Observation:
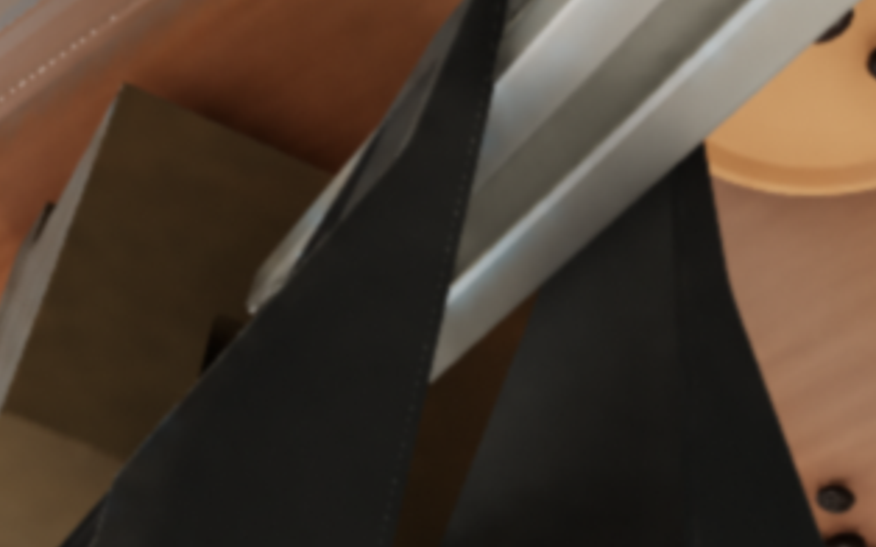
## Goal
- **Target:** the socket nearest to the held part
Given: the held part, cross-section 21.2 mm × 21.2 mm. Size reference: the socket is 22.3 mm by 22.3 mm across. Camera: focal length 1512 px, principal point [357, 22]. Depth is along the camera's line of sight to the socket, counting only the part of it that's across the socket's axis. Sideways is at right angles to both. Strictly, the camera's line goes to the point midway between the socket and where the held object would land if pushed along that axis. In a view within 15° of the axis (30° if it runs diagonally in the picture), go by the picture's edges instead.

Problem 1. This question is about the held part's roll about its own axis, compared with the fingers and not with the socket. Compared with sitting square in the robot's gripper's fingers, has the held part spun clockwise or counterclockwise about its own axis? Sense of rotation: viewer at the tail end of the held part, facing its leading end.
clockwise
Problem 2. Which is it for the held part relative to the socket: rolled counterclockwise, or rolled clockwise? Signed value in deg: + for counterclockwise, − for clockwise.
-2
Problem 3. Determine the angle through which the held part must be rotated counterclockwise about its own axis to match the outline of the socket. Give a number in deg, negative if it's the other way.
+2
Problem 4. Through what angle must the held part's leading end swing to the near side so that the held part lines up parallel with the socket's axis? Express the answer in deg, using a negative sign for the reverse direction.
+6
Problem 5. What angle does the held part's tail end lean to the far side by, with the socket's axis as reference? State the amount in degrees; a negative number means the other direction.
-6
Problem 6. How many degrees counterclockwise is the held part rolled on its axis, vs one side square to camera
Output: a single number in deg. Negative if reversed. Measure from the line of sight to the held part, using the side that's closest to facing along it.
+24
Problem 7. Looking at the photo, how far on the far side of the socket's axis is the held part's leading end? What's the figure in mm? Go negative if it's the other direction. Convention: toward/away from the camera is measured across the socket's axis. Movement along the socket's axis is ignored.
+3.1
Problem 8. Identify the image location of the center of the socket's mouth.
[271, 401]
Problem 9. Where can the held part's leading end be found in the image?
[306, 357]
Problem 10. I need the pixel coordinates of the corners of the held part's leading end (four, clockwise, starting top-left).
[258, 265], [387, 327], [355, 454], [217, 390]
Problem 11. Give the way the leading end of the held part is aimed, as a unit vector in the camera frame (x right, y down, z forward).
[-0.43, 0.58, 0.69]
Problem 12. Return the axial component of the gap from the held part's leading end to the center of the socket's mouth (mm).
8.3 mm
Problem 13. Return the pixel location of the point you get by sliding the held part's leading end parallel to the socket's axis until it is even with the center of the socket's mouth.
[281, 388]
